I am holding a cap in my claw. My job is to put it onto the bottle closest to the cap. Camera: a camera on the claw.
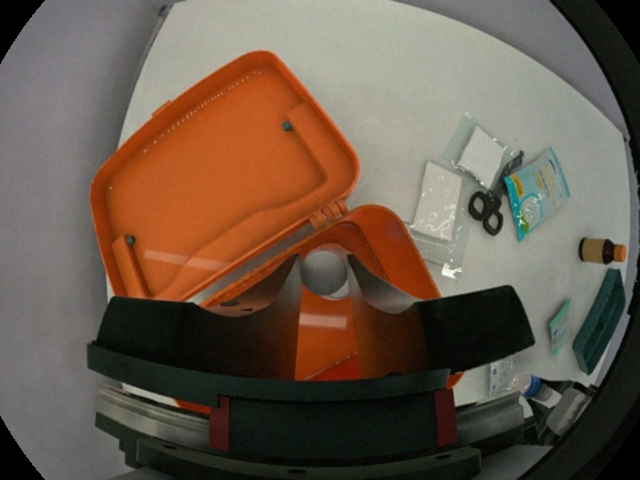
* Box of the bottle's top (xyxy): [321, 267, 354, 299]
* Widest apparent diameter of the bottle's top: 33 px
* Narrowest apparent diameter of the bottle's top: 31 px

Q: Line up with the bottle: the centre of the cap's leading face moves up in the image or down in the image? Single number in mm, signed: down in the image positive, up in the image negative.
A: 12.3

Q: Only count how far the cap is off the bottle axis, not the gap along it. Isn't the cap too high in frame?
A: Yes

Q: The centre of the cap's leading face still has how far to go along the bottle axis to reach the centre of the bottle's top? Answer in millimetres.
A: Hard to tell when looking along the axis: roughly 0 to 17 mm. A look from the side would help.
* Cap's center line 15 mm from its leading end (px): (323, 272)
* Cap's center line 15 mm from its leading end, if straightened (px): (324, 271)
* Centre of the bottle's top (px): (338, 283)
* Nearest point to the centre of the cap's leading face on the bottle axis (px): (338, 286)
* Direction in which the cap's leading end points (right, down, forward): [0.05, -0.06, 1.00]
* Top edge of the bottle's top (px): (338, 267)
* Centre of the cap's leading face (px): (324, 268)
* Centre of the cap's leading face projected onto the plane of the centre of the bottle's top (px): (323, 266)

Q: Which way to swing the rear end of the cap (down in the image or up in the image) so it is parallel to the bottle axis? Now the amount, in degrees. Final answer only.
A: 1° up
